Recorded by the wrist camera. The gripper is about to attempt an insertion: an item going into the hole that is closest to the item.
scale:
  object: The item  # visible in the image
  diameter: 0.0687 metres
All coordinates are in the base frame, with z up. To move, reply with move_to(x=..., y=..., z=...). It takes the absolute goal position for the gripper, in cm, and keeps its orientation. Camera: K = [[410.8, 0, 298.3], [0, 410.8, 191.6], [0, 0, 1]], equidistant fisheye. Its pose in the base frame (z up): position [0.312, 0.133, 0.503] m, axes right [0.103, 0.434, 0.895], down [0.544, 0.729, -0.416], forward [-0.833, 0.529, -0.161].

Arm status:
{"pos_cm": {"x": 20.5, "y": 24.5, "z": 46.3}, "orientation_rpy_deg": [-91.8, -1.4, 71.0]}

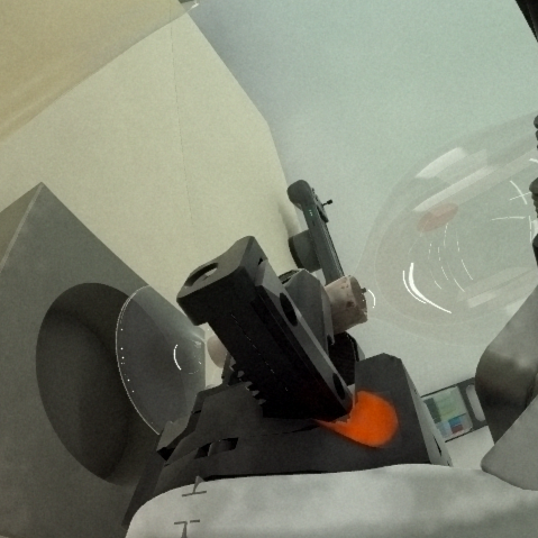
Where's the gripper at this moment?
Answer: {"x": 20.5, "y": 24.5, "z": 46.3}
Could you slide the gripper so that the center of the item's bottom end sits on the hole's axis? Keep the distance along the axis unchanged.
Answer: move_to(x=22.6, y=22.1, z=46.3)
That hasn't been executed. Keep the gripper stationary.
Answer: move_to(x=20.5, y=24.5, z=46.3)
